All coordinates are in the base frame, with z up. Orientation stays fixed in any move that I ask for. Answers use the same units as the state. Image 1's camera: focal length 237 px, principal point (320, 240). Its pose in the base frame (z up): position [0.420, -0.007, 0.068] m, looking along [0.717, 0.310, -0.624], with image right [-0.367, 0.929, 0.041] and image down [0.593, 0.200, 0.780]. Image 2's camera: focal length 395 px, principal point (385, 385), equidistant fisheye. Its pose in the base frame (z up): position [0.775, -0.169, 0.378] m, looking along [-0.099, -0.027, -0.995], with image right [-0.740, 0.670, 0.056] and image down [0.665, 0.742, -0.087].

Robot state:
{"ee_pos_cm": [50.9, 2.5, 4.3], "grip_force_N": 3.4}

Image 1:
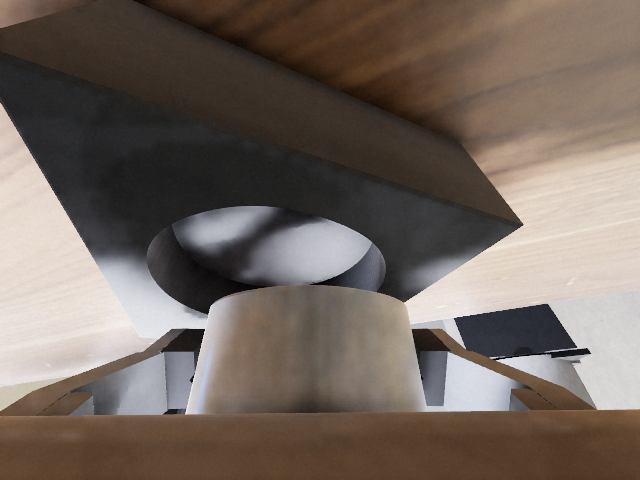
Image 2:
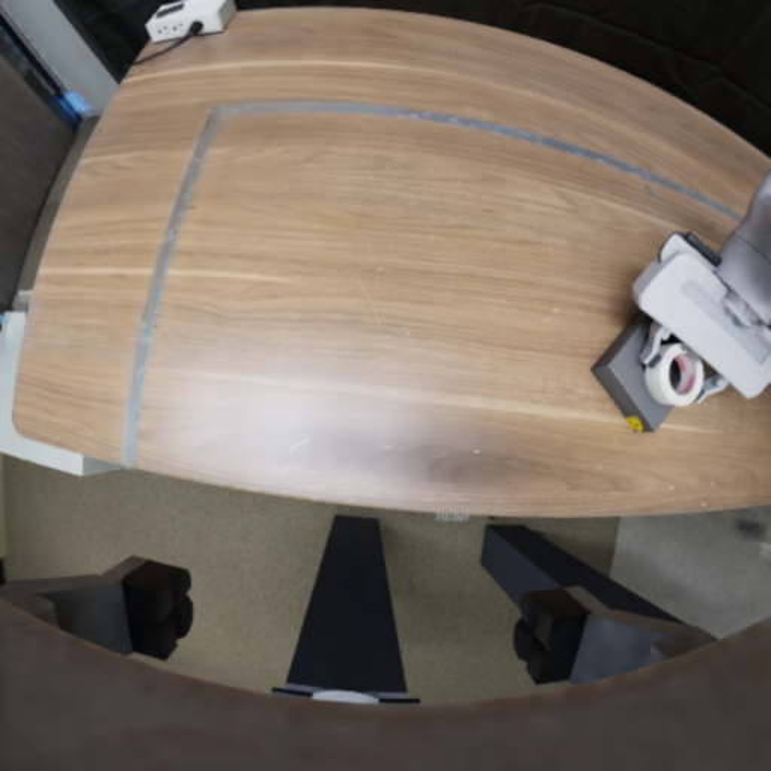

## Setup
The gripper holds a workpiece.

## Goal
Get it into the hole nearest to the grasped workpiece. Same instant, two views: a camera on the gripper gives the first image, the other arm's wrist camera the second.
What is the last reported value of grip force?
3.4 N
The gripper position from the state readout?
[50.9, 2.5, 4.3]
